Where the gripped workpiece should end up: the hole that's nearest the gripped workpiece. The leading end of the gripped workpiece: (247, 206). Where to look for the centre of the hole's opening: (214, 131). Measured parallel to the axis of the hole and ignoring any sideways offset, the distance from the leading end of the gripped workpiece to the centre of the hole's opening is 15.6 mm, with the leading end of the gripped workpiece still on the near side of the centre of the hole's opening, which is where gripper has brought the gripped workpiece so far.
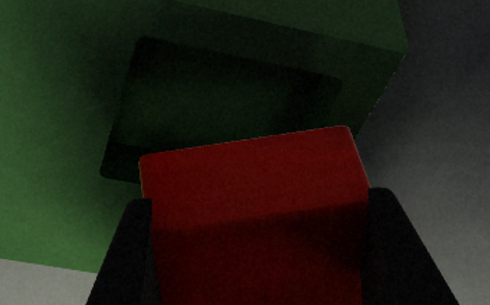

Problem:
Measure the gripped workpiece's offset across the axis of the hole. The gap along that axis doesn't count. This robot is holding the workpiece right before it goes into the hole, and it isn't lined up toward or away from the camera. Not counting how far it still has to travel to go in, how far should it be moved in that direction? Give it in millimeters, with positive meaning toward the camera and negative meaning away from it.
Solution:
+1.5 mm
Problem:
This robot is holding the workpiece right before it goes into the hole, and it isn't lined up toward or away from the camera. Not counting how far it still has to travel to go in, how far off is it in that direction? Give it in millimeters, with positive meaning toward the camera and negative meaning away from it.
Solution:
-1.5 mm
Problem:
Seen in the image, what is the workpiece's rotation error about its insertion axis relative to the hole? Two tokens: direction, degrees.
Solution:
anticlockwise 20
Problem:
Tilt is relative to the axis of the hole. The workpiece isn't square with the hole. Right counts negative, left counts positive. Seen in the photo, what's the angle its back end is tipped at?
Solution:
-8°
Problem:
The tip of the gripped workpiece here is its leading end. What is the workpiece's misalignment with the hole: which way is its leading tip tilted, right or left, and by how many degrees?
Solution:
Left, 8 degrees
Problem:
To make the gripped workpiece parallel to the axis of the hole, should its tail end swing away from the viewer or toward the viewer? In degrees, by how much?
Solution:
Away, 1°
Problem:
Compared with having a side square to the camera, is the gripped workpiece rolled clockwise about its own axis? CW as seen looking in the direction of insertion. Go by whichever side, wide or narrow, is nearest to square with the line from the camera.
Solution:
Yes
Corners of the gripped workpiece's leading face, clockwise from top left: (136, 153), (349, 121), (339, 251), (160, 279)
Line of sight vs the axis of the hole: 46°
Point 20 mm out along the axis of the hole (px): (215, 223)
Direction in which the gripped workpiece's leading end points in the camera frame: [-0.15, -0.72, 0.68]
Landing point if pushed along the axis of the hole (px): (244, 136)
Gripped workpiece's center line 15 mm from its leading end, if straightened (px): (250, 284)
